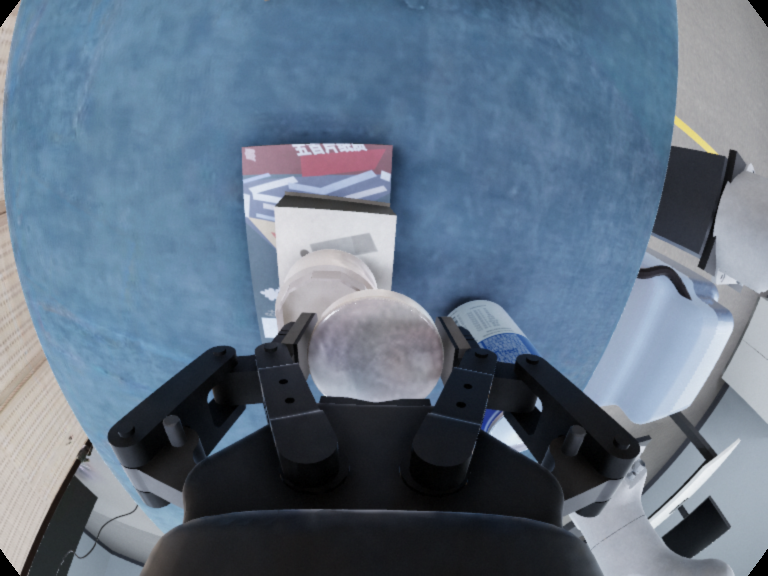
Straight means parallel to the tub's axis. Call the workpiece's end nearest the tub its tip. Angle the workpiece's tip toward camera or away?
toward
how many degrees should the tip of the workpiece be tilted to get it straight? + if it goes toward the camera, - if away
+9°
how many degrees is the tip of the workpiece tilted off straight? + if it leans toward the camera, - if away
-9°
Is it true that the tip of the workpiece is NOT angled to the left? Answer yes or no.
yes
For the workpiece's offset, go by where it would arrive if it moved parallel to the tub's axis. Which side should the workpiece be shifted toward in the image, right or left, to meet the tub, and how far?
Left, 23 mm
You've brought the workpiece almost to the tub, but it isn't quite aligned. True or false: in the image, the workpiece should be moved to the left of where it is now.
True
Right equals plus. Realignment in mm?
-23 mm
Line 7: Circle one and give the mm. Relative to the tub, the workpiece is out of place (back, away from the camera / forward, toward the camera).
Back, away from the camera, 2 mm
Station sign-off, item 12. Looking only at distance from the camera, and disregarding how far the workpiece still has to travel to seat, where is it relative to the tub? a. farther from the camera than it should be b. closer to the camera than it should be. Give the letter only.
a
